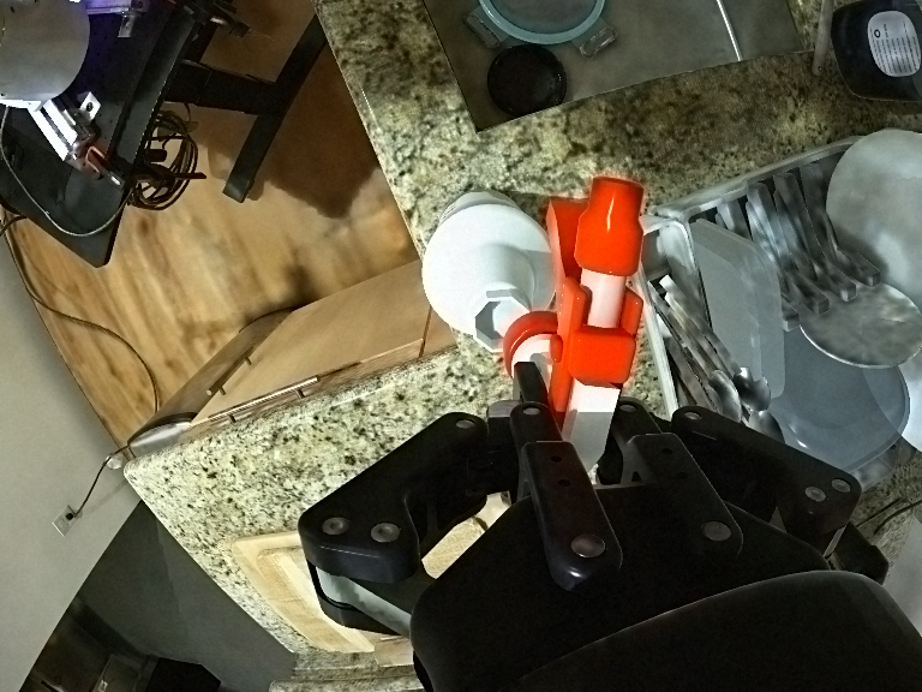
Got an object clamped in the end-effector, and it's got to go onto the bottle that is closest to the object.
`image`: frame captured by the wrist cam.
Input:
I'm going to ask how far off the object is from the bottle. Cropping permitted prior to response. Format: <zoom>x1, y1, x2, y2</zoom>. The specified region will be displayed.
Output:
<zoom>420, 240, 660, 480</zoom>
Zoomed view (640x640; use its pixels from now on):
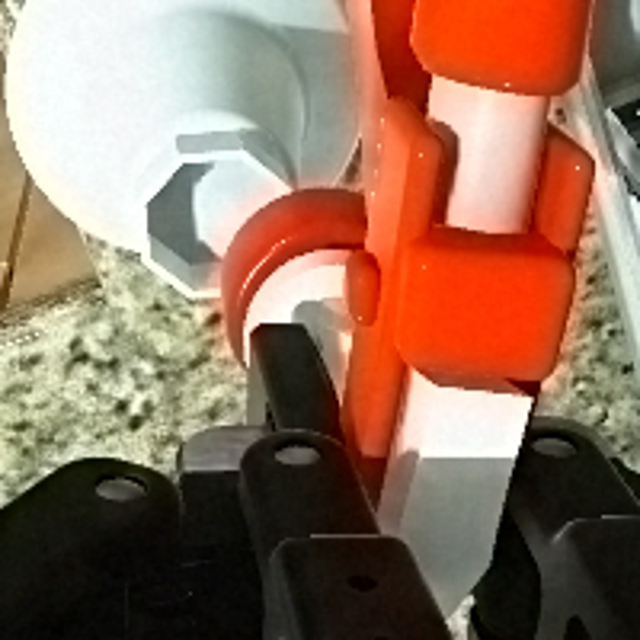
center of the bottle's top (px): (216, 225)
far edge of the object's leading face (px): (340, 364)
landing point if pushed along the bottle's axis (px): (314, 268)
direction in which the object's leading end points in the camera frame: [0.01, -0.42, 0.91]
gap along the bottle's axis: 5 mm
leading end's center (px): (318, 280)
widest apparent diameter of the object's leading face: 199 px
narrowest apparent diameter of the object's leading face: 178 px

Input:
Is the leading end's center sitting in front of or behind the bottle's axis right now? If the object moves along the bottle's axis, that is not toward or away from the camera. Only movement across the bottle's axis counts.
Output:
behind
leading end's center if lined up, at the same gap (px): (218, 237)
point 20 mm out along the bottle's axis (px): (226, 274)
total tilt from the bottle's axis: 1°
